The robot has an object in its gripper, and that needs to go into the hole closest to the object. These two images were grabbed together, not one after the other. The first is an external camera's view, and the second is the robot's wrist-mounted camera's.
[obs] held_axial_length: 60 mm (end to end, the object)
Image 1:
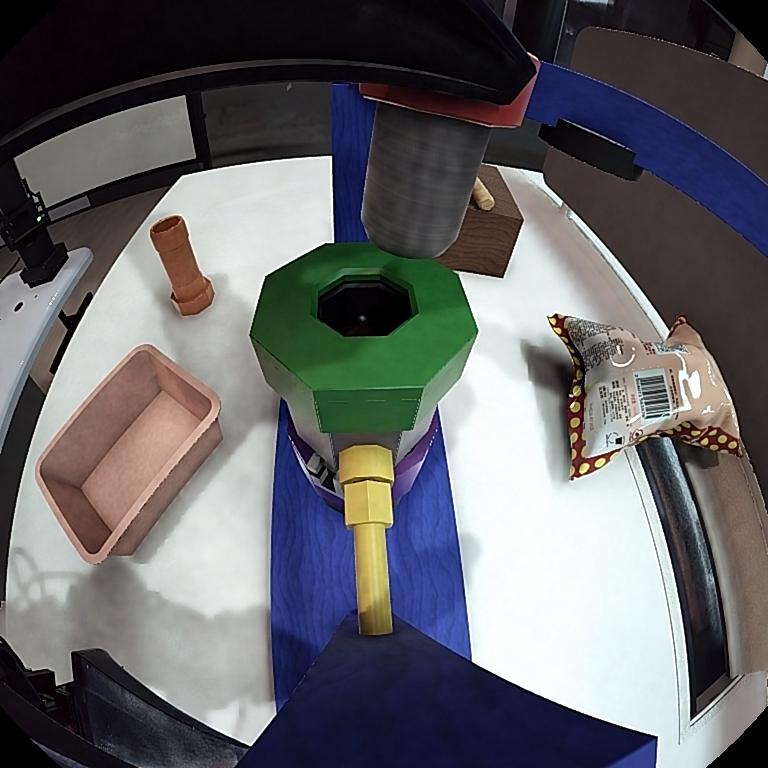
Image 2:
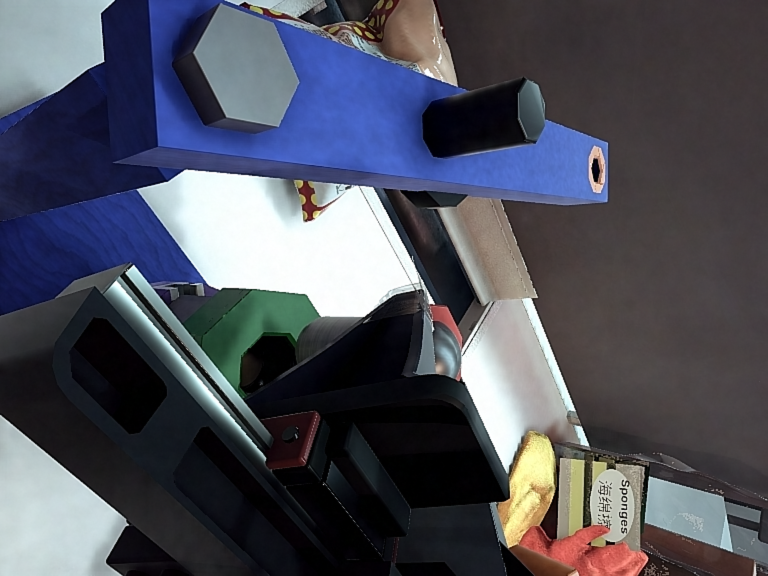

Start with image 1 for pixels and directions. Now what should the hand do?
Swing the object's back end 5° left, pivoting on its leading end. Move the object 10 mm left and 5 mm closer to the camera. Then slide it straight in.
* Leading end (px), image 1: [406, 237]
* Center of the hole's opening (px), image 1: [364, 298]
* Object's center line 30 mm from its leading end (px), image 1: [431, 128]
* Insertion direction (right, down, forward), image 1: [-0.06, 0.56, 0.82]
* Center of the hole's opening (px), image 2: [273, 370]
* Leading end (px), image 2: [316, 349]
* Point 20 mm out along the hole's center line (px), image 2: [305, 378]
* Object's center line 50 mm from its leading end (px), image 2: [427, 357]
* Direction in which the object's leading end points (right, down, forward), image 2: [-0.78, 0.03, 0.63]
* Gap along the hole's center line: 18 mm
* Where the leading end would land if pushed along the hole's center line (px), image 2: [286, 344]
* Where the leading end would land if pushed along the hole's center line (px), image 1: [400, 290]
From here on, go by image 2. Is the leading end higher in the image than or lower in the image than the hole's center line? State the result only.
Higher
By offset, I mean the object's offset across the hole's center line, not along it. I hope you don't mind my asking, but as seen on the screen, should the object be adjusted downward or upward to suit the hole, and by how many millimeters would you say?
Downward, 11 mm
